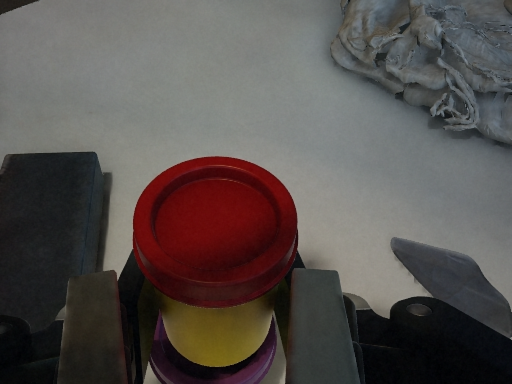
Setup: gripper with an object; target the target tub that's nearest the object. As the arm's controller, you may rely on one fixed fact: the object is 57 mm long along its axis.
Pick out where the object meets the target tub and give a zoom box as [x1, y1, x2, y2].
[100, 144, 340, 384]
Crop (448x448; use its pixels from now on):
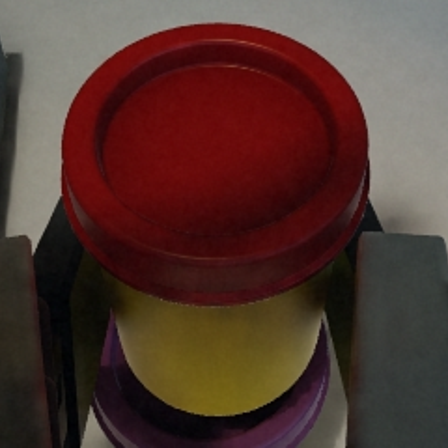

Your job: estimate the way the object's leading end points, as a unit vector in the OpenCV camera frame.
[-0.05, 0.65, 0.76]

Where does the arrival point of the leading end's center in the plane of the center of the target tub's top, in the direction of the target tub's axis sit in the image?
(221,356)

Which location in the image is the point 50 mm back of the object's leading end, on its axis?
(217,159)

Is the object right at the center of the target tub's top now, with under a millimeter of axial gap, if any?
no

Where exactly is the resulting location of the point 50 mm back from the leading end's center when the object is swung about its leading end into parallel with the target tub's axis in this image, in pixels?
(216,154)

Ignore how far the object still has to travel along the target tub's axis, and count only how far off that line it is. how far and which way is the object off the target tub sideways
2 mm right

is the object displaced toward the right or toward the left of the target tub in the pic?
toward the right

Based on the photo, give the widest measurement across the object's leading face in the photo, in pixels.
198 px

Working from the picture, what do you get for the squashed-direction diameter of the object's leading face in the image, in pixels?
181 px

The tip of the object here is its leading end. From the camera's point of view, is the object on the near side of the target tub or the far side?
The near side.

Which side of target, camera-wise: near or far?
Near.

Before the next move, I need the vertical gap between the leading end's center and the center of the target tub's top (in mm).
14 mm

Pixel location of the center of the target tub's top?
(208,341)

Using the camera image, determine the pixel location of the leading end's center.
(220,321)

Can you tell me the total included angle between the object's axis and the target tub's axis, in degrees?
1°
